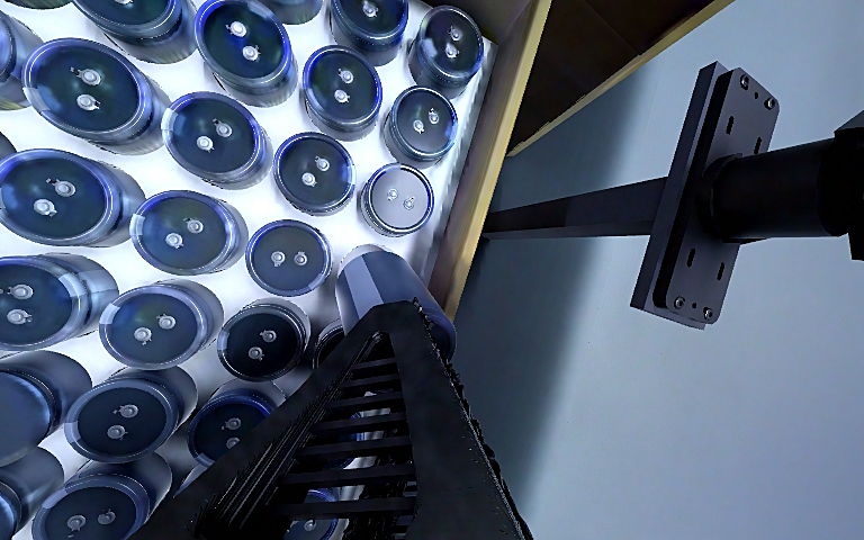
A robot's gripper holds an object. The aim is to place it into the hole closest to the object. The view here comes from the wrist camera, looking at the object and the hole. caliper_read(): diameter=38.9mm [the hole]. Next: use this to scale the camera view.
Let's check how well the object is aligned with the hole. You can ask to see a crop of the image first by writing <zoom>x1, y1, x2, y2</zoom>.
<zoom>290, 190, 430, 330</zoom>
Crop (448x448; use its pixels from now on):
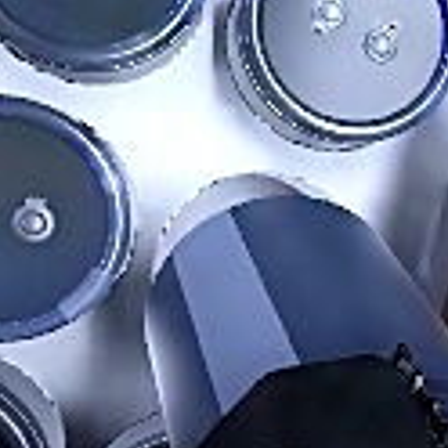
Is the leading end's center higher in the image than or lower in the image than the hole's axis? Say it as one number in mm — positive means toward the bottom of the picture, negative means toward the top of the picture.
1
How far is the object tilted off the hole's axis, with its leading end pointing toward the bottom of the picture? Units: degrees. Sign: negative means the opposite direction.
-23
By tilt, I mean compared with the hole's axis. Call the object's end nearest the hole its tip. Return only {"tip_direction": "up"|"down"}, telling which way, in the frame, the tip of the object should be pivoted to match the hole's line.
{"tip_direction": "down"}
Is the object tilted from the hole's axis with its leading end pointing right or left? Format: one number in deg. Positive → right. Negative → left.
-7
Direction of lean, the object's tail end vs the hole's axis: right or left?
Right
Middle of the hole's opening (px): [264, 278]
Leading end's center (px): [275, 306]
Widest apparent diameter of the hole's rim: 215 px
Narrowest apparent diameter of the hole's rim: 208 px
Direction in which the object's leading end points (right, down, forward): [-0.39, -0.46, 0.80]
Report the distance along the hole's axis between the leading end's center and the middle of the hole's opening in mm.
Hard to tell when looking along the axis: about 22 to 41 mm. A look from the side would settle it.
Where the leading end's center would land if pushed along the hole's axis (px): [253, 282]
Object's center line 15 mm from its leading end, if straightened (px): [288, 321]
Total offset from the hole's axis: 2 mm
